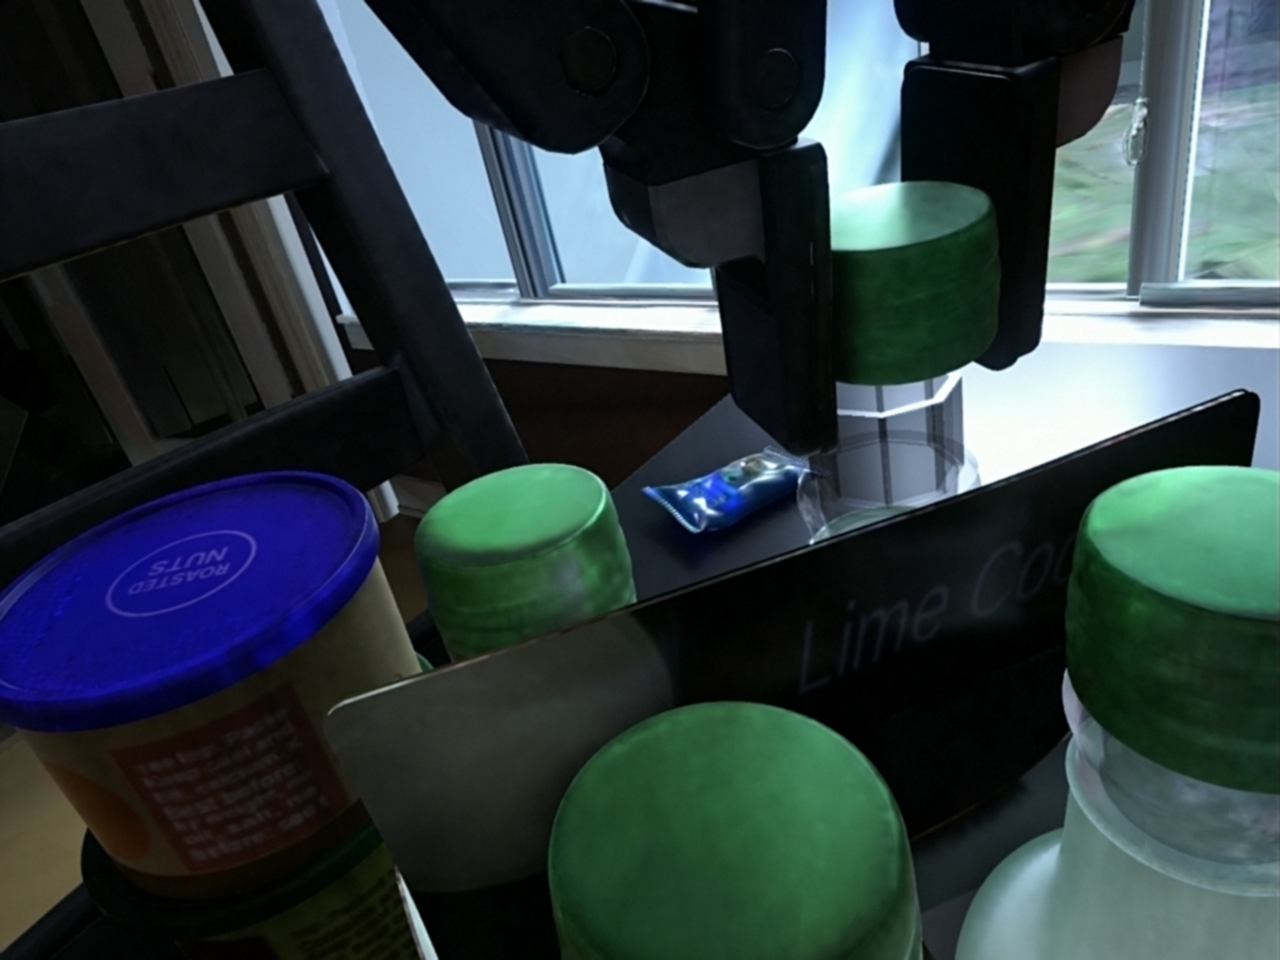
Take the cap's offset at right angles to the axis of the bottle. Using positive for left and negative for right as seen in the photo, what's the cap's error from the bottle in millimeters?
-2.1 mm

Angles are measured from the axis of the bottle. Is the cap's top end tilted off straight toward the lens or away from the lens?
Toward the lens, 6.2 degrees.
